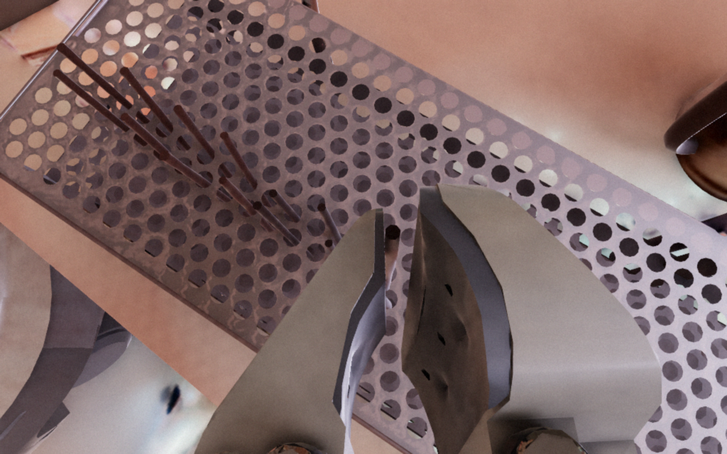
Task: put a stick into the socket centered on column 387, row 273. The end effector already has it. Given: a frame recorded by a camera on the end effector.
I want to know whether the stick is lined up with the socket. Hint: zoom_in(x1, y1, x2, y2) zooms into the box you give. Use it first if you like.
zoom_in(320, 250, 420, 350)
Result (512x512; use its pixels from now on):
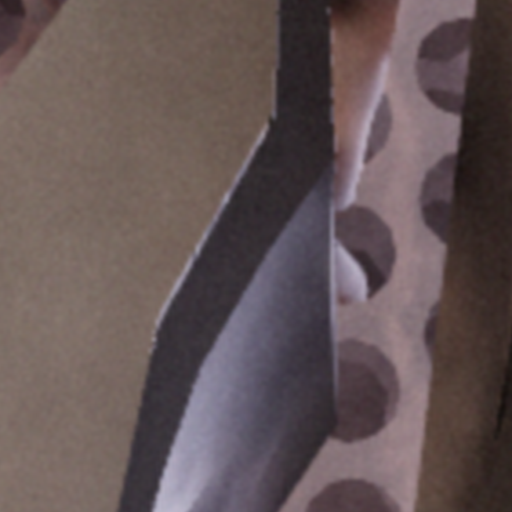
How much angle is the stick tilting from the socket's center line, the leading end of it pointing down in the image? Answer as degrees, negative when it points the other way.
-2
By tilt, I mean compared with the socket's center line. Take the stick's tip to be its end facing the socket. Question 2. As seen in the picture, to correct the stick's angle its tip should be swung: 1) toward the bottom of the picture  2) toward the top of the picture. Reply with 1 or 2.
1
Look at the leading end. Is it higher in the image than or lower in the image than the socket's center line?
lower
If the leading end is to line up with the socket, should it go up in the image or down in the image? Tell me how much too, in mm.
6 mm up
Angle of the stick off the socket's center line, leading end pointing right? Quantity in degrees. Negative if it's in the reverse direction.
0
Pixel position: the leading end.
(335, 191)
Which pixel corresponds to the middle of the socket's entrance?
(342, 119)
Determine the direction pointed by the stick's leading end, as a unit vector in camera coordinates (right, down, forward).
[0.03, 0.20, 0.98]
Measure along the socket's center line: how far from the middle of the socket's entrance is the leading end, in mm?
Can't tell exactly when looking along the axis: about 1 to 22 mm. A look from the side would help.
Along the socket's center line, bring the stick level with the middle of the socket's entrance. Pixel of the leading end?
(334, 197)
